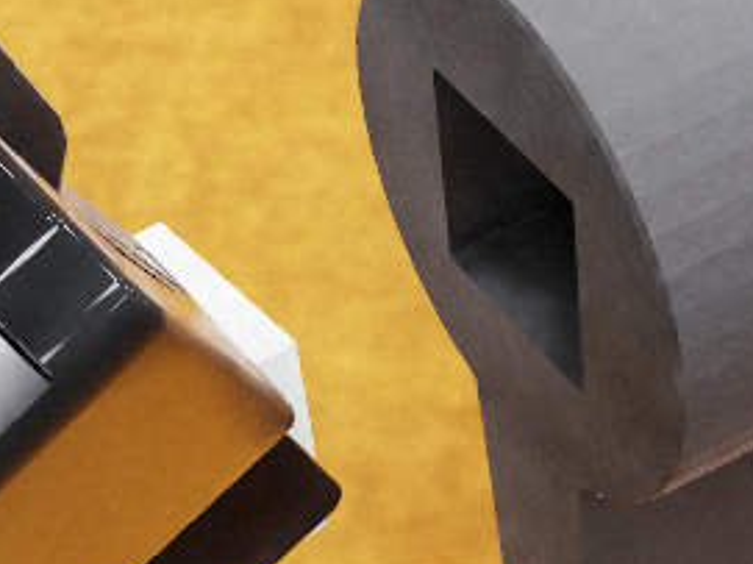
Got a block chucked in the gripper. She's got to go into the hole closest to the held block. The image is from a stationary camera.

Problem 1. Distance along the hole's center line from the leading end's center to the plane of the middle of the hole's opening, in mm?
27.0 mm
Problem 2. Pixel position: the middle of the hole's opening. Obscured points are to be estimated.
(508, 231)
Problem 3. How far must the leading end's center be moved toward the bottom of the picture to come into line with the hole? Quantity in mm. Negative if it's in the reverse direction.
-1.7
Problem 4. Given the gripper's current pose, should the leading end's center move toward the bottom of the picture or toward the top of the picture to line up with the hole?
up
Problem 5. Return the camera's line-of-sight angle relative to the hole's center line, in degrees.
68
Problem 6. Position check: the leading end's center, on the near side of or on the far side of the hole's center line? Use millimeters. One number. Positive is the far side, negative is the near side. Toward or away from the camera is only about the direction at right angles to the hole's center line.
10.6
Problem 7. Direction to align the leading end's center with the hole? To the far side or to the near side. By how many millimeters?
10.6 mm to the near side
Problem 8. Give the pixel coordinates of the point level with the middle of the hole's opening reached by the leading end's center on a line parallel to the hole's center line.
(480, 263)
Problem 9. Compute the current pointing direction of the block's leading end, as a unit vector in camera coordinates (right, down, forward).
[0.82, -0.46, 0.34]
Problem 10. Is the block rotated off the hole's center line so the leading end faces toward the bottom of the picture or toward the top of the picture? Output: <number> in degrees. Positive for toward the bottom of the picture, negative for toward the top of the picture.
-3
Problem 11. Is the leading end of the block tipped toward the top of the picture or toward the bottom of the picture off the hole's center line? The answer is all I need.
up
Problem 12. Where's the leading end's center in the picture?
(245, 373)
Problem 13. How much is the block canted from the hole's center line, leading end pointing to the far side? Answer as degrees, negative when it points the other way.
3
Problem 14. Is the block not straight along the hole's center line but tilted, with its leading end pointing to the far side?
yes
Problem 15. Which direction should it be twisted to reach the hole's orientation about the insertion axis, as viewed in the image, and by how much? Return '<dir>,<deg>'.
clockwise,3
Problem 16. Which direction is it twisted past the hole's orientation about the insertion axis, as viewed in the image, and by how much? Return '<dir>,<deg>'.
counterclockwise,3
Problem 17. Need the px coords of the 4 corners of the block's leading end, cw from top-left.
(160, 219), (297, 340), (330, 527), (198, 402)
